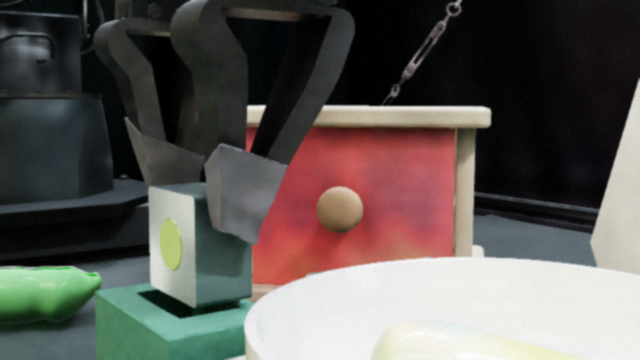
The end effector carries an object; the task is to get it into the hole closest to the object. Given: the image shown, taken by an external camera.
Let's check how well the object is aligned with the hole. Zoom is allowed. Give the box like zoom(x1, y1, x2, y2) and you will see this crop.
zoom(100, 120, 340, 360)
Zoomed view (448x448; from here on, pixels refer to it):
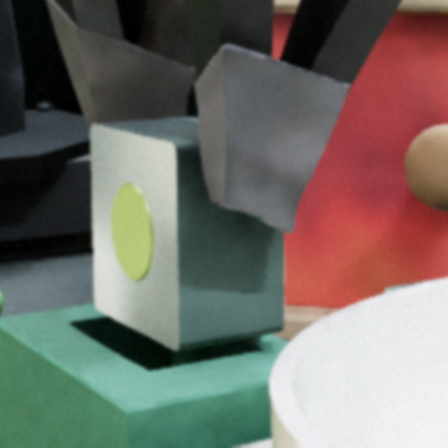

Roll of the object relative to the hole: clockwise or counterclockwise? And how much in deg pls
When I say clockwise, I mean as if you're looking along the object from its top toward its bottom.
Counterclockwise, 1°

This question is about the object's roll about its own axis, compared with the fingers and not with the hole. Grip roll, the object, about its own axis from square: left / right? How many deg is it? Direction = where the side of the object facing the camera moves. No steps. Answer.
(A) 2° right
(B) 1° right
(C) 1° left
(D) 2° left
A

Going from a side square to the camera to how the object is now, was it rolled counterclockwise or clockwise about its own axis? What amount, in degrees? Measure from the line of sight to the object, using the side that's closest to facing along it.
Counterclockwise, 26°

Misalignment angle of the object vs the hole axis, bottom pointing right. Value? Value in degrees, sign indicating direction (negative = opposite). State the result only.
0

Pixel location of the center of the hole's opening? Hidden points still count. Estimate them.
(161, 335)

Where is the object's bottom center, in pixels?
(186, 321)

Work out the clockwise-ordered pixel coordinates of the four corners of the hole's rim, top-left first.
(64, 322), (173, 305), (265, 349), (147, 371)

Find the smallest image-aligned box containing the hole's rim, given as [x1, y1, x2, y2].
[64, 305, 265, 371]

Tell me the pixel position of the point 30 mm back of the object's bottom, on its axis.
(183, 166)

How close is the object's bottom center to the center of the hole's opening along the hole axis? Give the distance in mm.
2.7 mm

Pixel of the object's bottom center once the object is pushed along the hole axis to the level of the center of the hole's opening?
(186, 335)

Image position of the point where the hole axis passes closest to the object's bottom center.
(161, 321)

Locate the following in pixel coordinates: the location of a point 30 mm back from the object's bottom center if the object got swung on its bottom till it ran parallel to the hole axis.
(184, 166)

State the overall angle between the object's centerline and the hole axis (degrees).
0°
